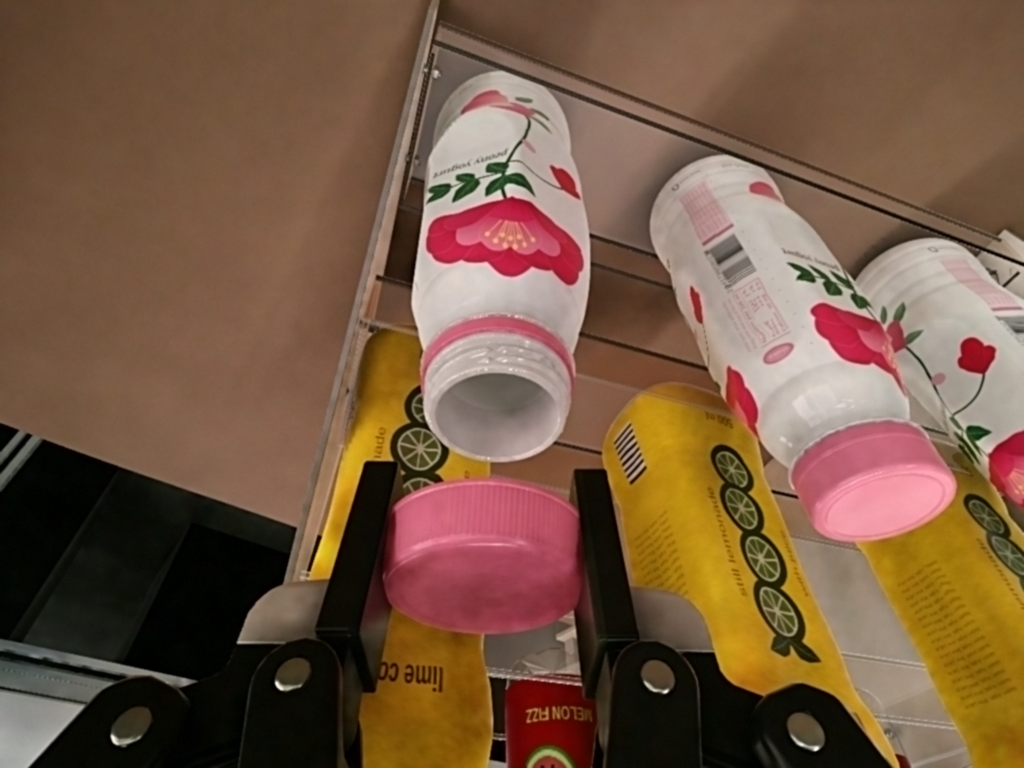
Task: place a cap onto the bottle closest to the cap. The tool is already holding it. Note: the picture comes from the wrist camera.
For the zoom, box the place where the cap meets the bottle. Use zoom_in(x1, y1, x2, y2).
zoom_in(320, 310, 740, 730)
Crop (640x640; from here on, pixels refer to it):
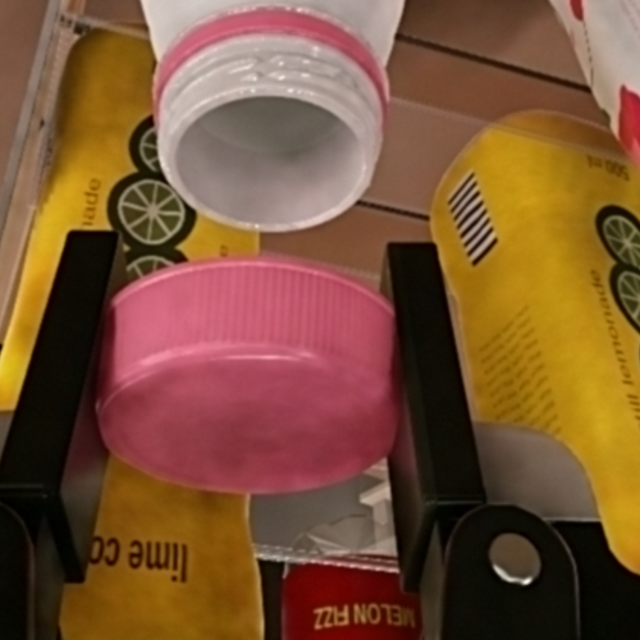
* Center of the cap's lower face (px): [252, 347]
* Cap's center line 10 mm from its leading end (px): [249, 418]
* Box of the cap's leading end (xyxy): [97, 254, 407, 418]
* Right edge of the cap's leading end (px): [406, 350]
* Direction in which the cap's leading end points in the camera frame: [0.00, -0.70, 0.72]
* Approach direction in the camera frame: [-0.01, -0.68, 0.73]
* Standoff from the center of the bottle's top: 33.8 mm
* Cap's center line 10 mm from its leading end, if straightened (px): [250, 418]
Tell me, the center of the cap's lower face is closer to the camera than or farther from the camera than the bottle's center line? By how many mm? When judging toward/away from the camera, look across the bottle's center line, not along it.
0.6 mm closer
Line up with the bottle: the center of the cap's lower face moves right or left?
Right
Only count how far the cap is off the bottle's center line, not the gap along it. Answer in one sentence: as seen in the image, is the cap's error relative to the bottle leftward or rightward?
Its error is leftward.
